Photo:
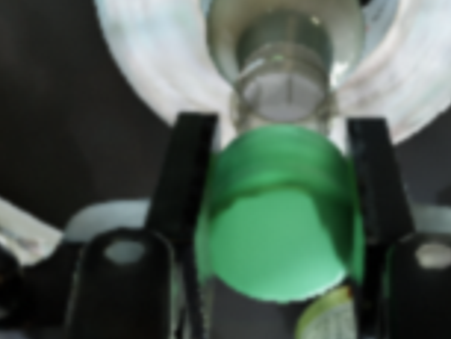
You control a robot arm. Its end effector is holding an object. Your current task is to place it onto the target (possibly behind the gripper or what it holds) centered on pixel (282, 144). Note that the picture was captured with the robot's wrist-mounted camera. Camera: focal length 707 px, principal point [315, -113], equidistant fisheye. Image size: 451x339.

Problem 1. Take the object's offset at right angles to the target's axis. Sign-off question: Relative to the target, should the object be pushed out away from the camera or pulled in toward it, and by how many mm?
Out away from the camera, 5.8 mm
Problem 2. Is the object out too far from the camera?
No
